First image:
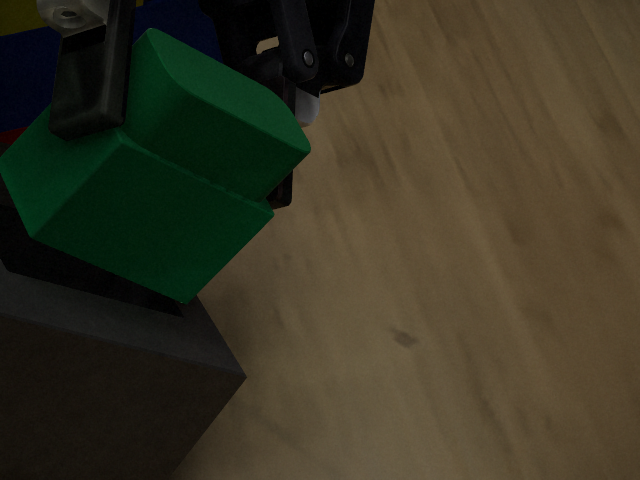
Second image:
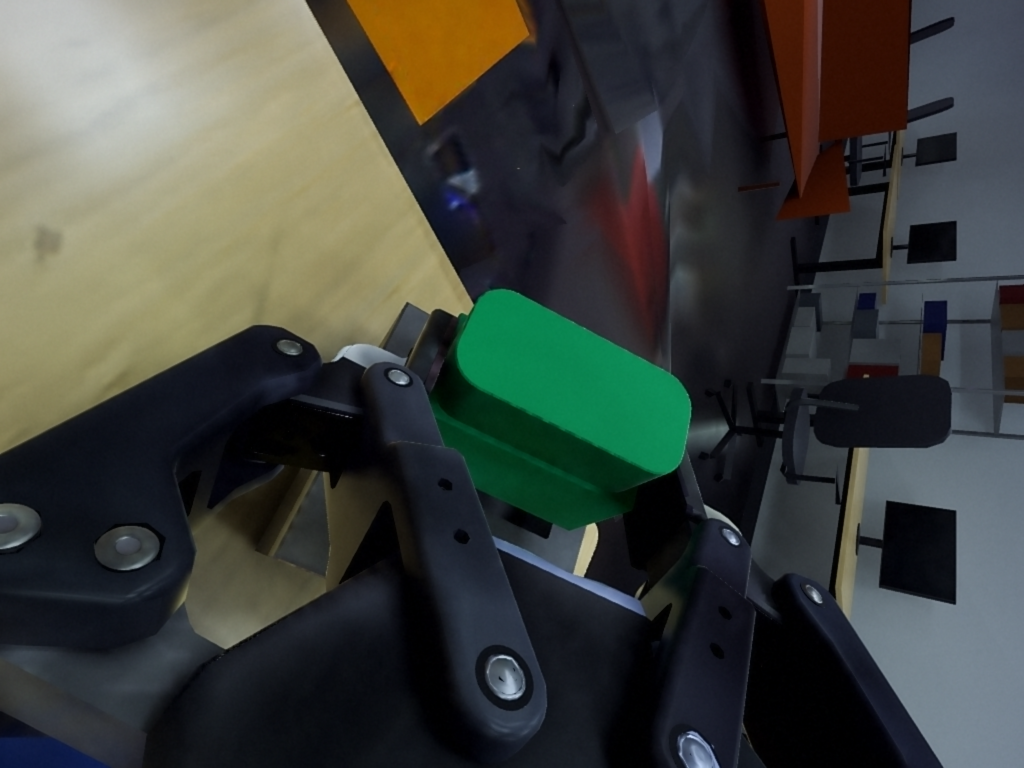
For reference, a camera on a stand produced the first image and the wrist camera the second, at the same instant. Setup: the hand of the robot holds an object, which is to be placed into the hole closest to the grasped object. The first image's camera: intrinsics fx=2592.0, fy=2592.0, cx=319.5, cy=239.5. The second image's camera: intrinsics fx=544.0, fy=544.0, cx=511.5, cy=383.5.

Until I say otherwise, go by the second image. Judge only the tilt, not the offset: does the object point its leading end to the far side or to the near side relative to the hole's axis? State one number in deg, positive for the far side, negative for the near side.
2
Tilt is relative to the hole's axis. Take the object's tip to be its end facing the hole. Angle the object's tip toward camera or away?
toward
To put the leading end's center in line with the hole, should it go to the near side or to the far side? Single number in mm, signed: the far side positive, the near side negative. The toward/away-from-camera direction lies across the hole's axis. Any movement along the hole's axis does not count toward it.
-2
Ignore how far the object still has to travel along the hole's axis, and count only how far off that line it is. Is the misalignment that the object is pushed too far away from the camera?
Yes
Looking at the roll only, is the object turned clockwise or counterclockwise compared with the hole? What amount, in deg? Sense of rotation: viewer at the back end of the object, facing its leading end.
clockwise, 1 deg
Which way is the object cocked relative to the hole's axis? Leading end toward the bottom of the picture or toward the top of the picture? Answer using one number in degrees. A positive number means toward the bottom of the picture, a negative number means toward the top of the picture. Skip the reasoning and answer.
7
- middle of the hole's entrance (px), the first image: (76, 257)
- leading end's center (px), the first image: (92, 234)
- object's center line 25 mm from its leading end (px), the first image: (151, 173)
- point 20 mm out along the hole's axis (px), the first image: (115, 204)
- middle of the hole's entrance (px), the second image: (482, 455)
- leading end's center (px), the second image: (499, 448)
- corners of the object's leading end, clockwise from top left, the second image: (430, 367), (594, 447), (571, 532), (390, 449)
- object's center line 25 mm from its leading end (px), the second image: (528, 424)
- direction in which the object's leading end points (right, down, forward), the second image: [-0.34, 0.38, 0.86]
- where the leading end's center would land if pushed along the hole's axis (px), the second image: (488, 453)
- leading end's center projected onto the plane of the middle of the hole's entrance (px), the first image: (74, 259)
